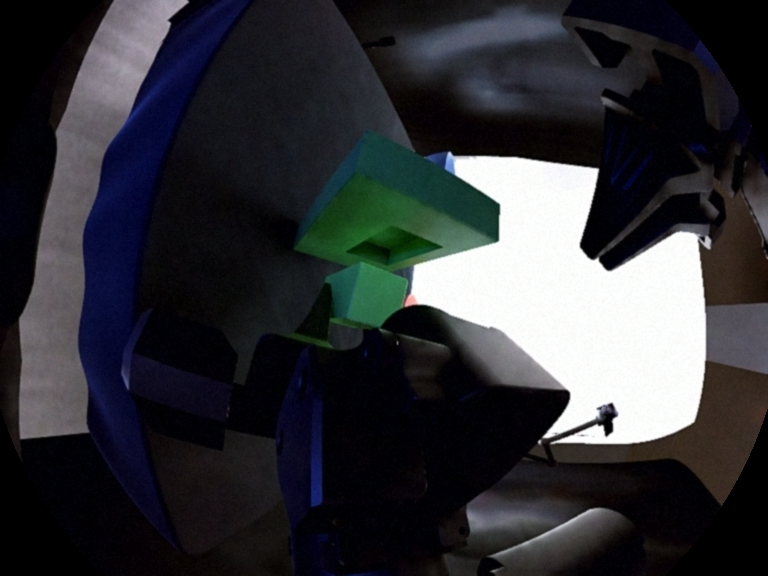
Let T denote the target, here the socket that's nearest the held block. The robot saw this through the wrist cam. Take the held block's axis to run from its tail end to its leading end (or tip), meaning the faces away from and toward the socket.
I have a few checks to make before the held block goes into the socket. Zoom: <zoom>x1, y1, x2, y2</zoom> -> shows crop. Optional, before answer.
<zoom>270, 130, 480, 340</zoom>
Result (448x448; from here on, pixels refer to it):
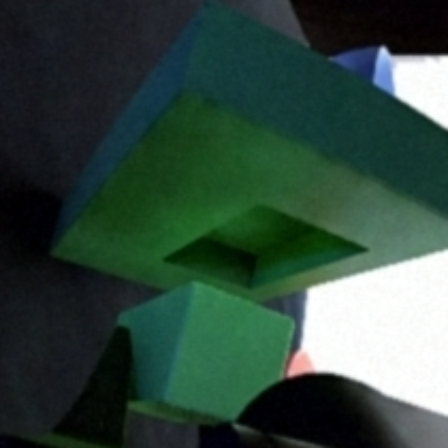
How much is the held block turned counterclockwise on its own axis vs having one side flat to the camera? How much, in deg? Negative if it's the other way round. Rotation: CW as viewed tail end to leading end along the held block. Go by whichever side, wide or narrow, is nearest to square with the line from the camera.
-21.3
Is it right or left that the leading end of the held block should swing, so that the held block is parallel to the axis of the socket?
left
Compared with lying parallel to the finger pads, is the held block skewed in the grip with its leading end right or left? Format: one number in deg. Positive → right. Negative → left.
+0.4
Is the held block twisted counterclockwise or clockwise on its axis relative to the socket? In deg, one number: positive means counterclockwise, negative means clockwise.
-0.4
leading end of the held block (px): (196, 315)
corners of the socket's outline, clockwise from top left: (160, 260), (259, 202), (371, 250), (250, 289)
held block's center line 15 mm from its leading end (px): (182, 366)
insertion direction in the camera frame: [0.18, -0.96, 0.19]
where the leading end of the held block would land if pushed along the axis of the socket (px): (210, 245)
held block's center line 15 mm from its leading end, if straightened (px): (185, 367)
